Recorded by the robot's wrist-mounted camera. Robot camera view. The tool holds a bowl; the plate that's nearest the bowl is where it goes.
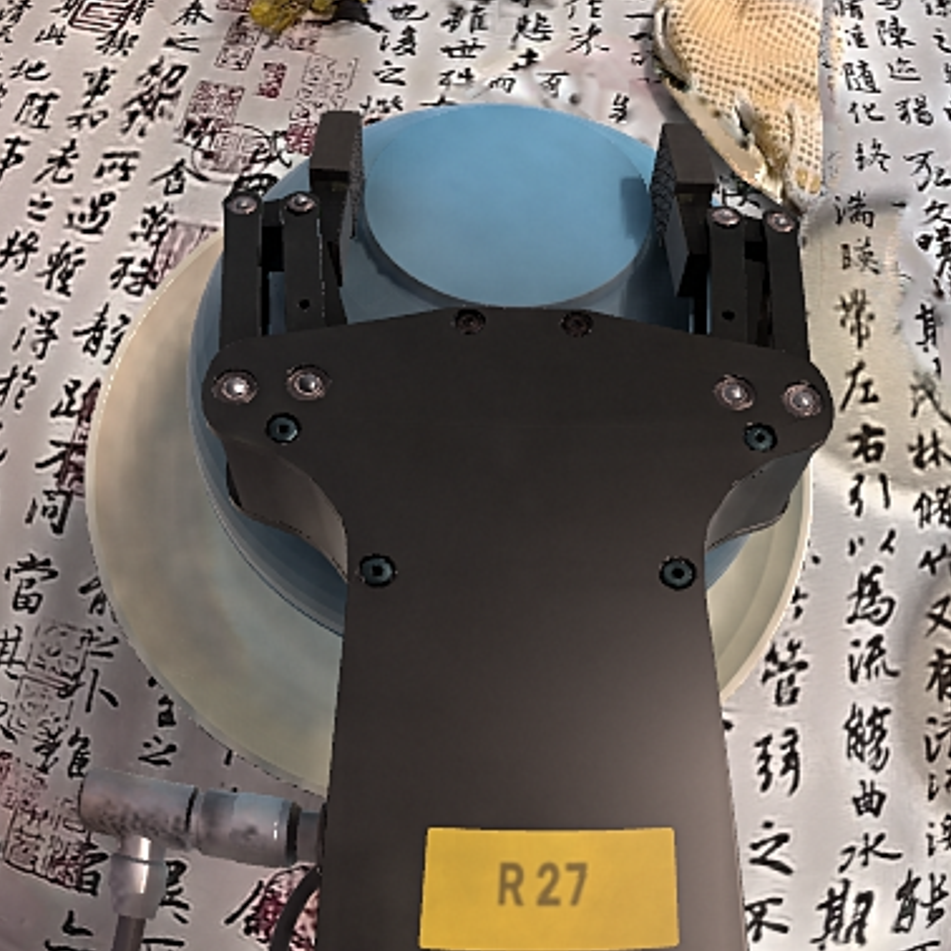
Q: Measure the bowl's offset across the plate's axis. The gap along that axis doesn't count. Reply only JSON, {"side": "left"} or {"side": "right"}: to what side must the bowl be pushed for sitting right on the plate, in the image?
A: {"side": "left"}

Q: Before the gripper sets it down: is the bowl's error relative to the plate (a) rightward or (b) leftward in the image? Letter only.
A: a

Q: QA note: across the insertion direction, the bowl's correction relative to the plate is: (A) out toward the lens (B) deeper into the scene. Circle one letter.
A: A

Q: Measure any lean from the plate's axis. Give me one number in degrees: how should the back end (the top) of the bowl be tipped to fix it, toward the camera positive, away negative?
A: +10°

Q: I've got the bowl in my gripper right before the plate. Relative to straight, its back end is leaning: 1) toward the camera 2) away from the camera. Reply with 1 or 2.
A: 2

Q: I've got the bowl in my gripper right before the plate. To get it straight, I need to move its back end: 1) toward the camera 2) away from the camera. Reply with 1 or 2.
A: 1
